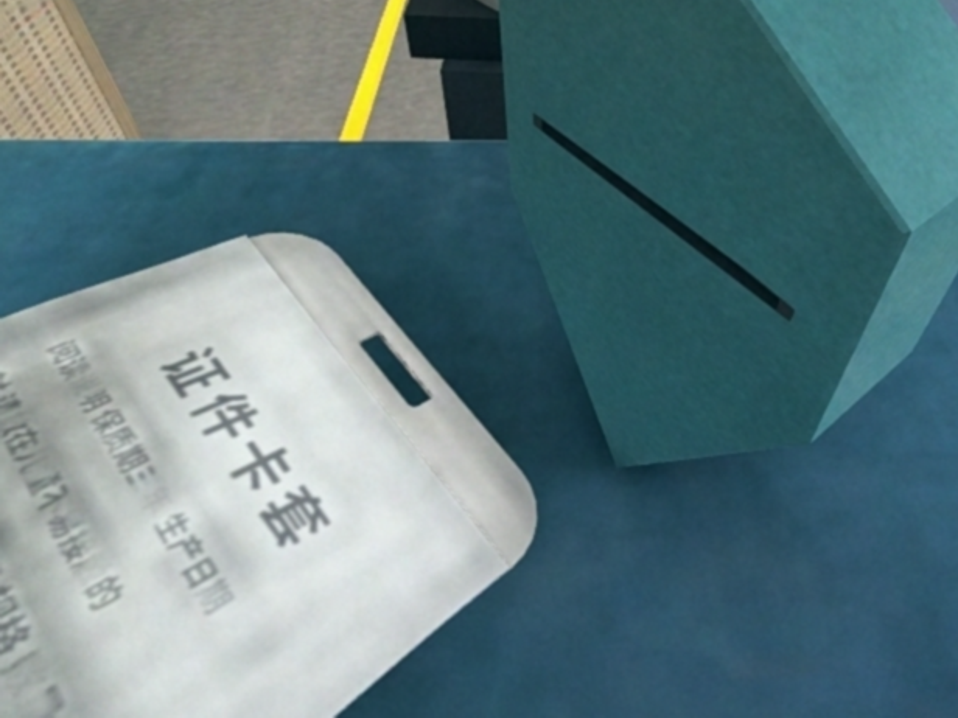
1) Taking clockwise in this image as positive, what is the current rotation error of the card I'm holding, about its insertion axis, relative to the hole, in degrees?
+9°

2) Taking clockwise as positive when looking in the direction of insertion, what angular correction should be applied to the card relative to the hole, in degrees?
-9°

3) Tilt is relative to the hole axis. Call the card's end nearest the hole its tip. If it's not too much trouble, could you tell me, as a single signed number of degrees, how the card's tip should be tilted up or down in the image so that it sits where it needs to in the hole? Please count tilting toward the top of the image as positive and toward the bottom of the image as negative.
+3°

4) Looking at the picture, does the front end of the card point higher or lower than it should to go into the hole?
lower

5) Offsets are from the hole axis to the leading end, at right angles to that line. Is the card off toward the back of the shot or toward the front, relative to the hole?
Toward the front

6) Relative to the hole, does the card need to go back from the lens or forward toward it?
Back from the lens, 9.6 mm.

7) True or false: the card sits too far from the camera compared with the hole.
False

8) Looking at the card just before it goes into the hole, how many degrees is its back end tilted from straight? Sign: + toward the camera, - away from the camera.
+12°
